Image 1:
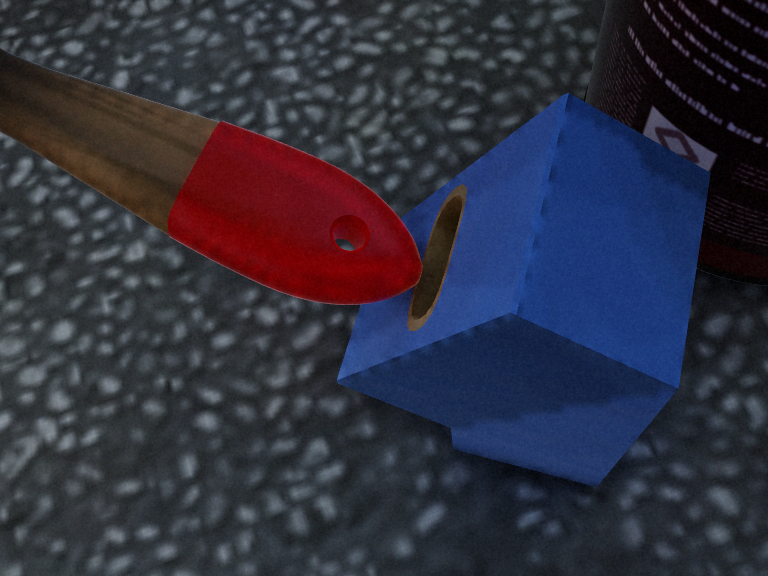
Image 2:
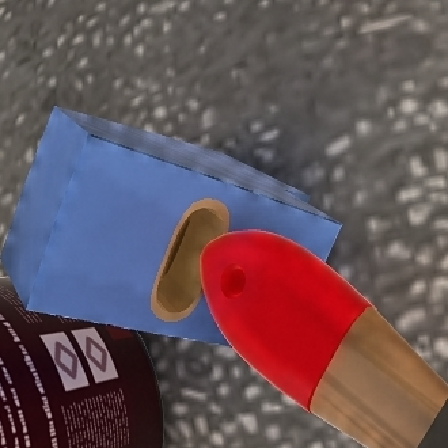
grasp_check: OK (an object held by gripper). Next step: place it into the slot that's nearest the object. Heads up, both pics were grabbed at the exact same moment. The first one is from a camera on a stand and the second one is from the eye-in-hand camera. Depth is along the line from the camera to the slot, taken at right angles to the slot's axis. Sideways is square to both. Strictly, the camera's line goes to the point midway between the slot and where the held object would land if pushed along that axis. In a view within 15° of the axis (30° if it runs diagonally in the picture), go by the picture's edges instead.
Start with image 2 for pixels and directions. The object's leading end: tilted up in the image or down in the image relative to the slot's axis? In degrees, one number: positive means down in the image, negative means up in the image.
-1

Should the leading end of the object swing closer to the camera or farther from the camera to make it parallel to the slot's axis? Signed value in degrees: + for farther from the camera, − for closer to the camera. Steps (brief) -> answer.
Leading end at (209, 249)
50 mm back along its center line: (349, 367)
If it were straight, that would be at (327, 344)
The difference has a component of 36.1 px farther from the camera
At about 3.41 px/mm, that's 36.1 / 3.41 = 10.6 mm
Its tail end leans asin(10.6 / 50) = 12° that way, so its leading end points closer to the camera
=> 12
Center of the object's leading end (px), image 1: (420, 278)
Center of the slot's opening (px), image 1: (436, 256)
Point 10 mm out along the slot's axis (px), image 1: (392, 235)
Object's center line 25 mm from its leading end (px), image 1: (304, 226)
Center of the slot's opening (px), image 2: (189, 261)
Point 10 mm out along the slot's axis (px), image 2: (208, 277)
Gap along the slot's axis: 0.8 mm
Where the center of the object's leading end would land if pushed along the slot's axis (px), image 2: (208, 248)
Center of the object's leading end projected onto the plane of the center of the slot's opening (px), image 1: (423, 279)
